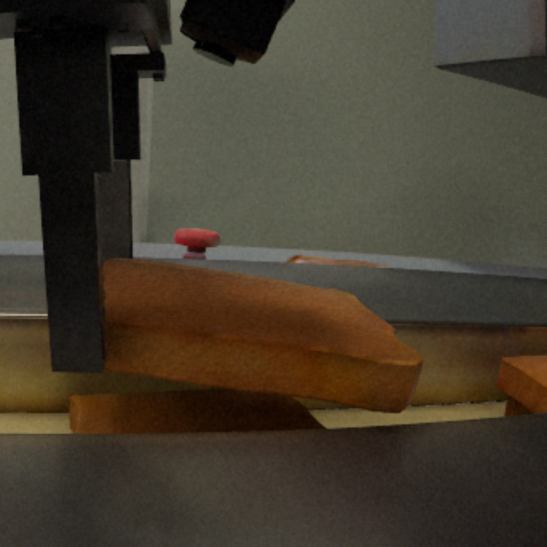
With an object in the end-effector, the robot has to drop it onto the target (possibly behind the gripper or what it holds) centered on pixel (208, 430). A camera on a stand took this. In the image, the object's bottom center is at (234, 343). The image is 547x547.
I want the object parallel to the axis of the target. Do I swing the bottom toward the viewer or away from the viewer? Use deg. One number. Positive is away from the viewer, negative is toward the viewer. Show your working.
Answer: Bottom at (234, 343)
10 mm back along its center line: (239, 310)
If it were straight, that would be at (237, 310)
The difference has a component of 0.1 px toward the viewer
At about 0.87 px/mm, that's 0.1 / 0.87 = 0.1 mm
Its back end leans asin(0.1 / 10) = 1° that way, so its bottom points away from the viewer
Answer: -1

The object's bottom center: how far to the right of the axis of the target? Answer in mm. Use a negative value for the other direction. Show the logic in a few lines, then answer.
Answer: Bottom at (234, 343), target at (208, 430)
Gap along the axis ≈ 28.3 mm
Pushed straight on, it lands at (223, 430)
Its miss has a component of 15.2 px to the right
Scale that way ≈ 3.24 px/mm
Offset = 15.2 / 3.24 = 4.7 mm
Answer: 4.7

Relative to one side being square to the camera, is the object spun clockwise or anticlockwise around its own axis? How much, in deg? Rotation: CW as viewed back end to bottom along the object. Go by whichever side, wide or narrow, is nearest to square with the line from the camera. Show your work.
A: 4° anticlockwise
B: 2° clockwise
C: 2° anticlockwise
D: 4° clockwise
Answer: Across its bottom, its midline runs from (80, 320) to (382, 366)
Square to the camera, that would run from (83, 317) to (385, 370)
So it's rolled about 4° anticlockwise
Answer: A

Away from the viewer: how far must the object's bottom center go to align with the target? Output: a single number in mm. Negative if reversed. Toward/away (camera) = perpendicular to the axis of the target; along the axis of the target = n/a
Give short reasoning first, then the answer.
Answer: Bottom at (234, 343), target at (208, 430)
Gap along the axis ≈ 28.3 mm
Pushed straight on, it lands at (223, 430)
Its miss has a component of 1.8 px away from the viewer
Scale that way ≈ 1.41 px/mm
Offset = 1.8 / 1.41 = 1.3 mm
Answer: -1.3

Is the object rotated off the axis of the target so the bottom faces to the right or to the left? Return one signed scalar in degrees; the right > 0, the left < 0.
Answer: -4

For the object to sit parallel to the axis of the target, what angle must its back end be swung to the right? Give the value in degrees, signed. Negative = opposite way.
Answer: -4

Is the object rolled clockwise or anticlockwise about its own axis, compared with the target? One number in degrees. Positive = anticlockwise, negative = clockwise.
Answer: -18

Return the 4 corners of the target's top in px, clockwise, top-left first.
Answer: (65, 389), (285, 384), (379, 475), (87, 498)

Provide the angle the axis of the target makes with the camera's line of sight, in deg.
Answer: 64°

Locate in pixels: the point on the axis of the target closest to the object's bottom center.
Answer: (218, 343)
